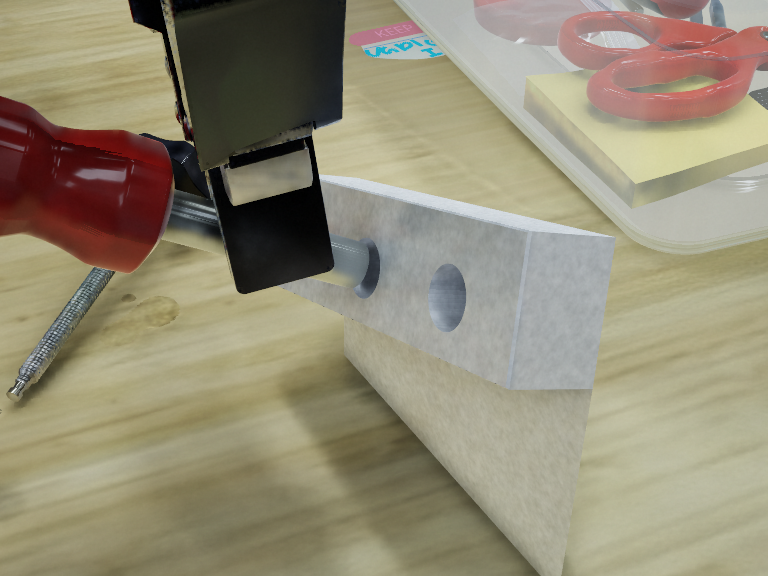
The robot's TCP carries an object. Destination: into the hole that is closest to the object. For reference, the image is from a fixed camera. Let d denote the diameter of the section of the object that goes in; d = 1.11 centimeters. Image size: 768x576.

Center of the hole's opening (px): (364, 268)
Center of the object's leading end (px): (358, 265)
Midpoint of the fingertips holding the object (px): (275, 253)
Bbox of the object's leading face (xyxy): [346, 242, 370, 289]
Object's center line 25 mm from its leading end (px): (260, 239)
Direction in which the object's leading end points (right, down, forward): [0.86, 0.23, 0.46]
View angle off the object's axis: 64 degrees
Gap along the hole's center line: 2.1 mm
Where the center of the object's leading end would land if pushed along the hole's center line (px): (366, 266)
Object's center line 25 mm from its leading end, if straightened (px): (259, 260)
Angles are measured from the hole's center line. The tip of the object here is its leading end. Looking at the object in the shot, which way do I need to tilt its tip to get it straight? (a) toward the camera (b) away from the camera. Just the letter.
b
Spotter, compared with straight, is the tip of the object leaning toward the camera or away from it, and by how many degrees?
Toward the camera, 3°
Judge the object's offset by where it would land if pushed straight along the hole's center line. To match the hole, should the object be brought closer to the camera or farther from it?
Farther
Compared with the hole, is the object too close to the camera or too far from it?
Too close
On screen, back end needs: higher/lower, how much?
Lower, 11°
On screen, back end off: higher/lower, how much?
Higher, 11°
